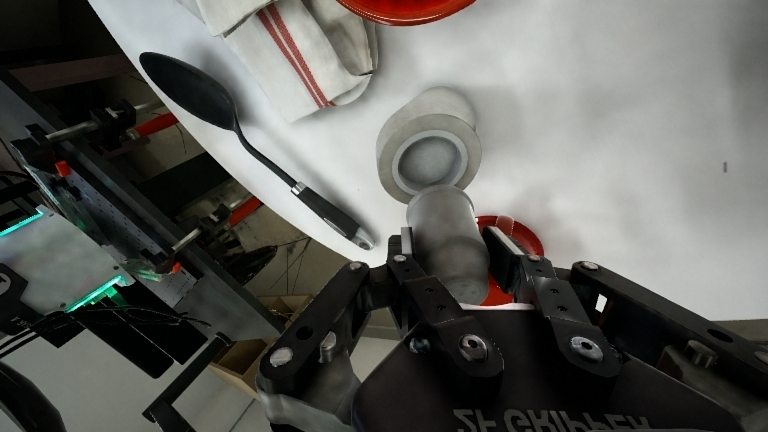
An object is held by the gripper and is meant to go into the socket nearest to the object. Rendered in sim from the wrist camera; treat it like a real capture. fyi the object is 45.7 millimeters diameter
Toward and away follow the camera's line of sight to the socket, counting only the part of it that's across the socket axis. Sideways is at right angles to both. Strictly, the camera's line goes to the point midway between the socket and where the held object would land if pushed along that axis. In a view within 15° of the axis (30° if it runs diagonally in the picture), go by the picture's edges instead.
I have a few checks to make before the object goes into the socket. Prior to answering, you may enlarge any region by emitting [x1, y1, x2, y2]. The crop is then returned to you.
[310, 60, 590, 340]
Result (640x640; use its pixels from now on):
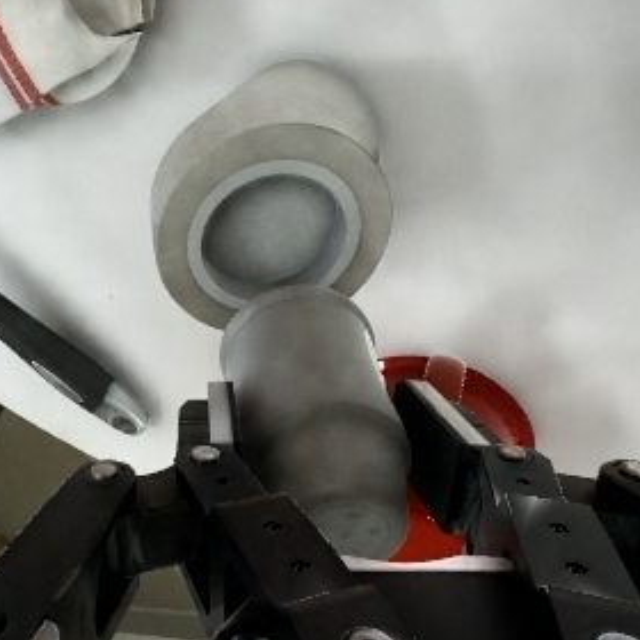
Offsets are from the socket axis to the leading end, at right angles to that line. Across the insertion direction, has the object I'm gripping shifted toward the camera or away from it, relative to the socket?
It has shifted away from the camera.
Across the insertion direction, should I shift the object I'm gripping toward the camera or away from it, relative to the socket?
I should shift it toward the camera.
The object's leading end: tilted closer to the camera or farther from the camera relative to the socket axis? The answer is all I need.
farther
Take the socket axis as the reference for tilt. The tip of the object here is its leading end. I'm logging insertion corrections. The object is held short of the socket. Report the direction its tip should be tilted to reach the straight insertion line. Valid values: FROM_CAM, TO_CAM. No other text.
TO_CAM
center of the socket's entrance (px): [273, 242]
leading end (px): [295, 350]
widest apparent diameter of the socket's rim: 150 px
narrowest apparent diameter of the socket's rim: 122 px
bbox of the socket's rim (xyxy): [200, 174, 346, 301]
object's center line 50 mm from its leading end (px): [324, 466]
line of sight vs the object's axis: 34°
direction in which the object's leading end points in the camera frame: [0.04, -0.55, 0.83]
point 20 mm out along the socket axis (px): [288, 277]
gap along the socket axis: 29.8 mm
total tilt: 10°
